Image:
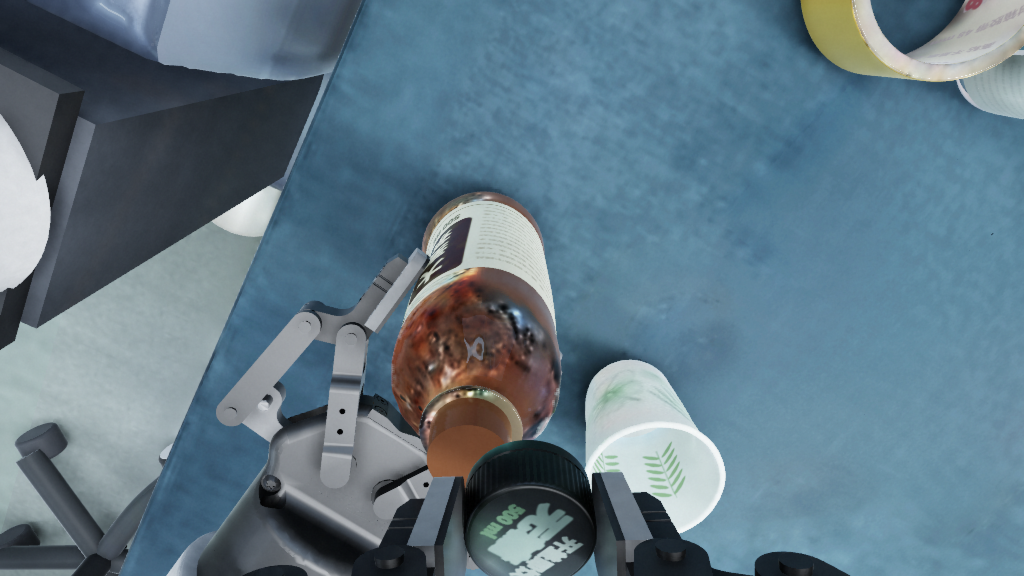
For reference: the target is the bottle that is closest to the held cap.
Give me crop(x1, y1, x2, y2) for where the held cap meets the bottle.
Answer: crop(350, 246, 680, 576)
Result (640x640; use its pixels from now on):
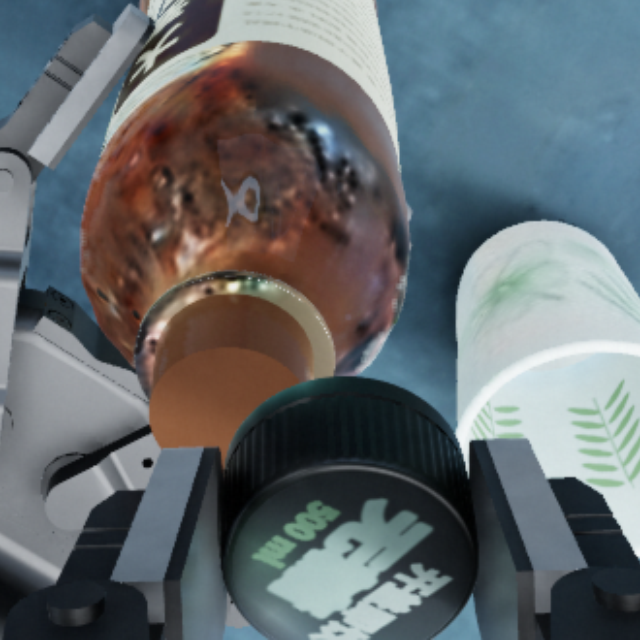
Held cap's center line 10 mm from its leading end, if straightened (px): [345, 532]
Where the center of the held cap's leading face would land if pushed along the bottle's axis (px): [344, 346]
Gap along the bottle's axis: 29 mm
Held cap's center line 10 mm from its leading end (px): [346, 531]

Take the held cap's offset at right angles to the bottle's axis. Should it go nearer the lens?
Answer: No

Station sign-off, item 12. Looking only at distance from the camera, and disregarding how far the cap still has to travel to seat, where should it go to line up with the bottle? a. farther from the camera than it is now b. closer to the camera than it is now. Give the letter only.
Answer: a
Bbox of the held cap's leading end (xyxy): [223, 374, 465, 571]
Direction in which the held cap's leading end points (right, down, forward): [0.01, -0.36, 0.93]
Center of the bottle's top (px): [229, 416]
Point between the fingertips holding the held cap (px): [347, 544]
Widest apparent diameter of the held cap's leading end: 242 px
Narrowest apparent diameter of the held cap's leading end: 196 px
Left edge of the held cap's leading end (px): [223, 469]
